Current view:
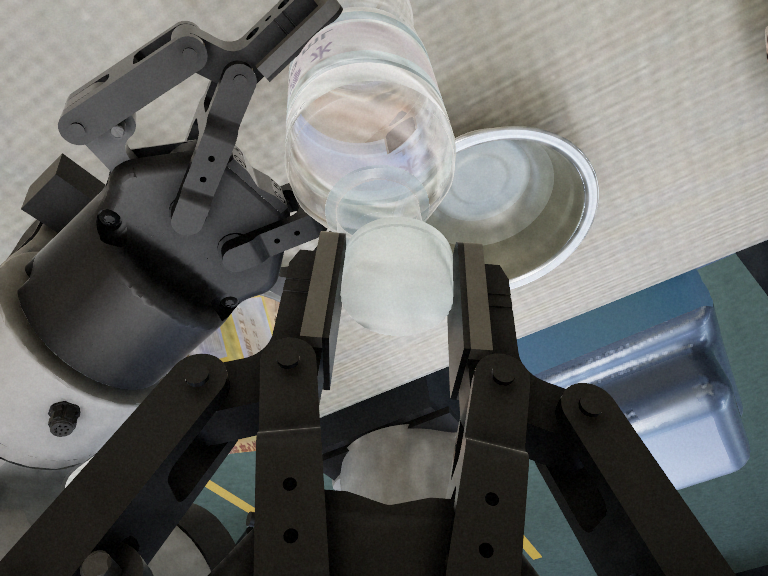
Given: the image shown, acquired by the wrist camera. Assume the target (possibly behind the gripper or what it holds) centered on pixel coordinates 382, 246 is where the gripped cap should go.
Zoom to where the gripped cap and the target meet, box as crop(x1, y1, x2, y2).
crop(330, 130, 540, 340)
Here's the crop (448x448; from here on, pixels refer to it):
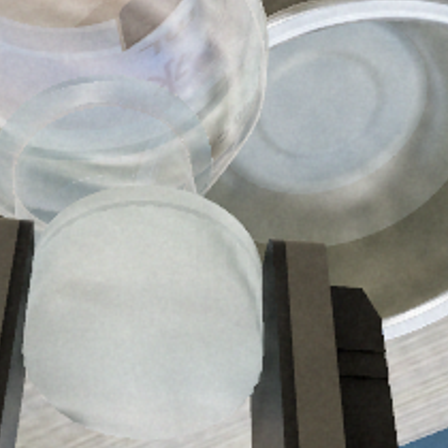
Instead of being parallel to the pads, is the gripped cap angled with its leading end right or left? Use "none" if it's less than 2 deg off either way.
none
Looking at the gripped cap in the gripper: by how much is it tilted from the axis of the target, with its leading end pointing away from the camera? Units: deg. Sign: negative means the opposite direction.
1
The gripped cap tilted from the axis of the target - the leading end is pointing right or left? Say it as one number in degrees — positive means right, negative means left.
9
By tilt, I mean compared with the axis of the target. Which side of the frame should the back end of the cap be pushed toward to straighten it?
Right
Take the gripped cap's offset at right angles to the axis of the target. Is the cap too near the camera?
No
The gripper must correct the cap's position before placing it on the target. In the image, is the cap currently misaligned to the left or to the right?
To the right
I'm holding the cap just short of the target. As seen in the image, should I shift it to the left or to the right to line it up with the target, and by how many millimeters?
To the left, 3.9 mm
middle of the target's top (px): [111, 248]
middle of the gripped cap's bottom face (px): [146, 276]
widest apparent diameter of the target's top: 190 px
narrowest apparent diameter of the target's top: 142 px
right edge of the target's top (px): [206, 234]
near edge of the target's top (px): [99, 174]
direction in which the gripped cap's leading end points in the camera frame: [0.06, -0.70, 0.71]
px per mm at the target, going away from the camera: 5.7
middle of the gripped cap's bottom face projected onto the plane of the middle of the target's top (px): [143, 259]
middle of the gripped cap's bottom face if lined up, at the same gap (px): [114, 266]
